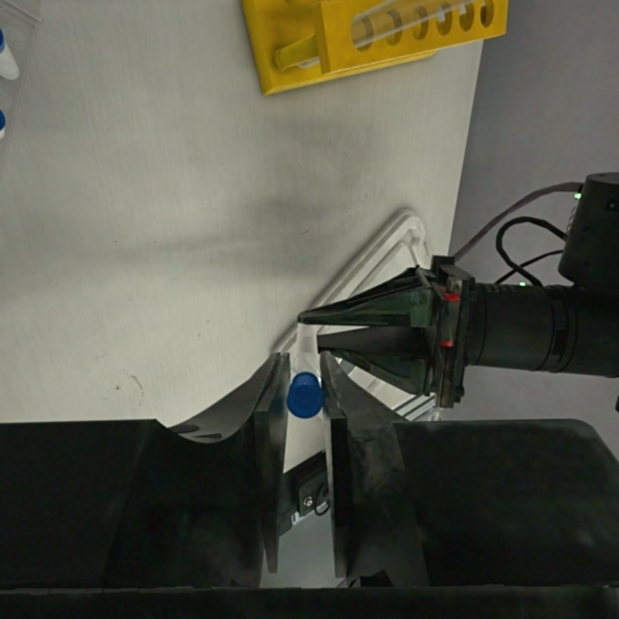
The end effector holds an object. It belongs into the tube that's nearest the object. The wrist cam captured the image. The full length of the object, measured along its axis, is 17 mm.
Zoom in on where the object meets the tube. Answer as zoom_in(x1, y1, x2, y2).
zoom_in(240, 310, 370, 440)
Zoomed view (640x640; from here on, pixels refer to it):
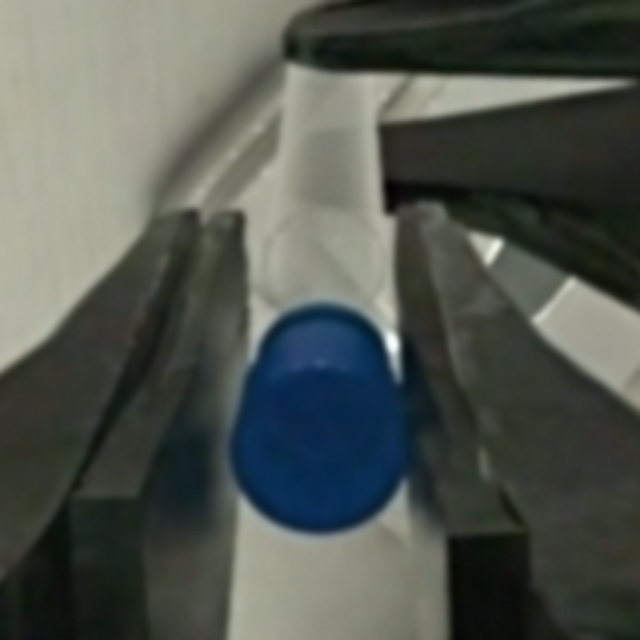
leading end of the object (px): (323, 359)
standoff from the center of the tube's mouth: 29 mm
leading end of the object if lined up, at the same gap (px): (323, 411)
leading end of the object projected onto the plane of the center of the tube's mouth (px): (326, 223)
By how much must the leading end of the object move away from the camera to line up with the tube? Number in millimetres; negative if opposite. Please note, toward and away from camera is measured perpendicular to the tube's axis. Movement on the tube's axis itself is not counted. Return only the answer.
5
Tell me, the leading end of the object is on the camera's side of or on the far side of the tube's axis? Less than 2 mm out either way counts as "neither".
camera's side
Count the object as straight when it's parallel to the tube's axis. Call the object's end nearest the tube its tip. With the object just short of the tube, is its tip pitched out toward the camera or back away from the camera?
Back away from the camera
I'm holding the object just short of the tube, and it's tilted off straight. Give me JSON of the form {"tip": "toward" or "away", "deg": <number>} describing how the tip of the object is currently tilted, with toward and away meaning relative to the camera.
{"tip": "away", "deg": 4}
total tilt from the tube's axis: 4°
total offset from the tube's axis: 5 mm
